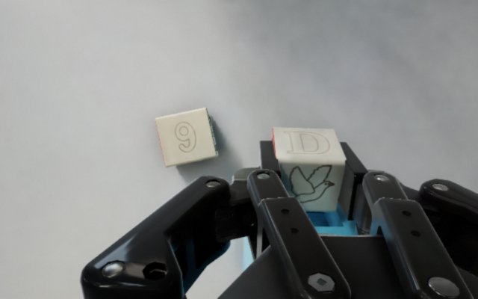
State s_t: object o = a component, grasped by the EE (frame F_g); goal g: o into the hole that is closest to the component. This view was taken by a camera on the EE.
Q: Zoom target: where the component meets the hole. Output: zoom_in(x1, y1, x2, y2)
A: zoom_in(230, 90, 400, 260)
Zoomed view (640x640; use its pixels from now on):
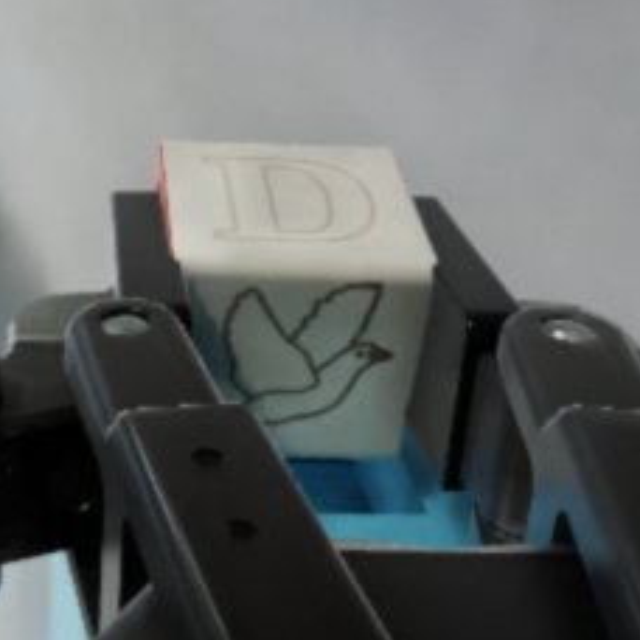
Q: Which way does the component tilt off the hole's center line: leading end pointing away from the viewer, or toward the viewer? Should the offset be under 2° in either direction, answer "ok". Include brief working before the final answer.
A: Leading end at (262, 386)
20 mm back along its center line: (280, 263)
If it were straight, that would be at (278, 252)
The difference has a component of 9.6 px toward the viewer
At about 3.29 px/mm, that's 9.6 / 3.29 = 2.9 mm
Its tail end leans asin(2.9 / 20) = 8° that way, so its leading end points away from the viewer
Answer: Away
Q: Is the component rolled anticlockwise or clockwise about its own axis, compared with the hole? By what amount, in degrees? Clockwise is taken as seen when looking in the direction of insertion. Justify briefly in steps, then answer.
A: Across its leading end, its midline runs from (148, 382) to (376, 390)
Matched to the hole, that would run from (148, 385) to (375, 386)
So it's rolled about 3° clockwise
Answer: Clockwise, 3°
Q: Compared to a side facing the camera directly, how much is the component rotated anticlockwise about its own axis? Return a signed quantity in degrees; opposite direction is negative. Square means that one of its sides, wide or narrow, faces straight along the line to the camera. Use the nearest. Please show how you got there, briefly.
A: Across its leading end, its midline runs from (148, 382) to (376, 390)
Square to the camera, that would run from (149, 367) to (378, 405)
So it's rolled about 12° anticlockwise
Answer: 12
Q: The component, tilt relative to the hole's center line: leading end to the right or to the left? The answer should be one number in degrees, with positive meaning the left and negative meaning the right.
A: 1
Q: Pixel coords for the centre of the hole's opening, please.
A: (279, 443)
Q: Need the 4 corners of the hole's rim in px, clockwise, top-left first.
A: (150, 382), (365, 386), (428, 515), (176, 511)
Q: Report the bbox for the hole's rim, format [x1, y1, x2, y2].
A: [150, 382, 428, 515]
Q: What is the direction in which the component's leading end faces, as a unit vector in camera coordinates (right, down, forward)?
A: [-0.02, 0.84, 0.54]
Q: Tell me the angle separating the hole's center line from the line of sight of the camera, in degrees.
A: 57°
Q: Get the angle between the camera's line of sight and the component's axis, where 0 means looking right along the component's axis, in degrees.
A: 51°
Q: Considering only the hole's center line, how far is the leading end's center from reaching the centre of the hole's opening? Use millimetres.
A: 8.5 mm
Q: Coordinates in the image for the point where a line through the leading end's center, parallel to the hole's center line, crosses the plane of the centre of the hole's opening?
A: (255, 439)
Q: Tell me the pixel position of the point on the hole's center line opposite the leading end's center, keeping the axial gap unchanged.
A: (286, 390)
